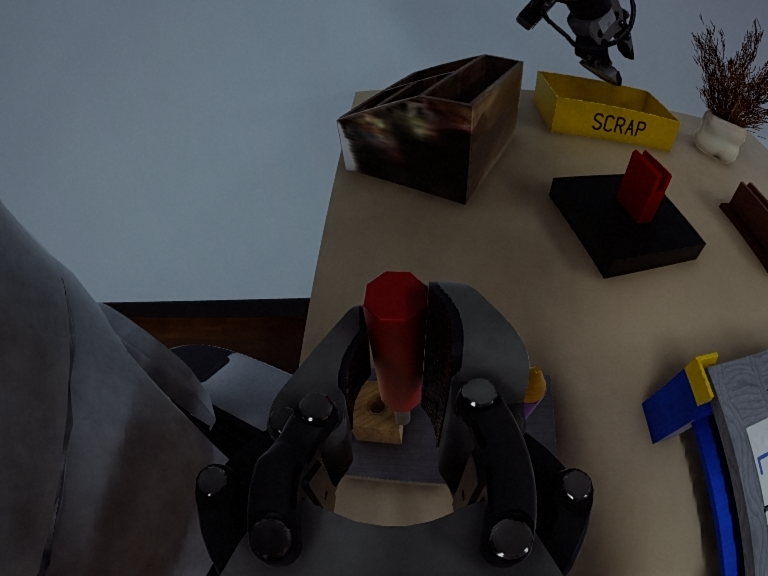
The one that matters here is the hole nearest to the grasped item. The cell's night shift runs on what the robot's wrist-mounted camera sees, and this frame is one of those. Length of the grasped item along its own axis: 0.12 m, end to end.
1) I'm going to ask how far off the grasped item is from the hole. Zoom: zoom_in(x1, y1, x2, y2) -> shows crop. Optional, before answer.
zoom_in(350, 350, 470, 470)
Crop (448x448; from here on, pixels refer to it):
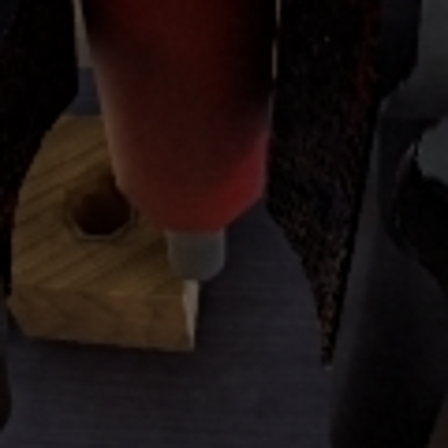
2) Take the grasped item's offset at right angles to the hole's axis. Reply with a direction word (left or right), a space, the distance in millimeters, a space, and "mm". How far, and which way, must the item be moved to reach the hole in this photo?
left 13 mm
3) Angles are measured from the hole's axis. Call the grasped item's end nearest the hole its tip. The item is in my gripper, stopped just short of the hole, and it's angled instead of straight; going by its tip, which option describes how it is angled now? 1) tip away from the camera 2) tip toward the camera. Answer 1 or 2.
1
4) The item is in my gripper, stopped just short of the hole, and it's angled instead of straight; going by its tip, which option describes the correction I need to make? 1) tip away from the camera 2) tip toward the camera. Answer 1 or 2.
2
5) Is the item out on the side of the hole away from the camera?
No
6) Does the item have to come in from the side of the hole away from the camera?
No
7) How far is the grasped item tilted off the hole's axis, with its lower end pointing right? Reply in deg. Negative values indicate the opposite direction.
-1
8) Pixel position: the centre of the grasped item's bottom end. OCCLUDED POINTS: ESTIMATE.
[197, 256]
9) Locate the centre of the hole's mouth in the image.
[99, 202]
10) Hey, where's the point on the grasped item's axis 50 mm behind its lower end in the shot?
[190, 137]
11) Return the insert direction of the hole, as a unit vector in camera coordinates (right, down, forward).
[0.08, 0.62, 0.78]
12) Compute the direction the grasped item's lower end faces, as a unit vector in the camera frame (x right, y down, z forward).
[0.06, 0.60, 0.80]
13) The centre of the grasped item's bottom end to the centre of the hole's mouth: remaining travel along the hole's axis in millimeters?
5 mm
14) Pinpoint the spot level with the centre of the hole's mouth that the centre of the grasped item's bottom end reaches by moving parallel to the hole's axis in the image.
[198, 265]
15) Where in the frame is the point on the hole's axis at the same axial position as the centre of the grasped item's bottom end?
[96, 192]
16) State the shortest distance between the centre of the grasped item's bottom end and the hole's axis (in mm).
19 mm
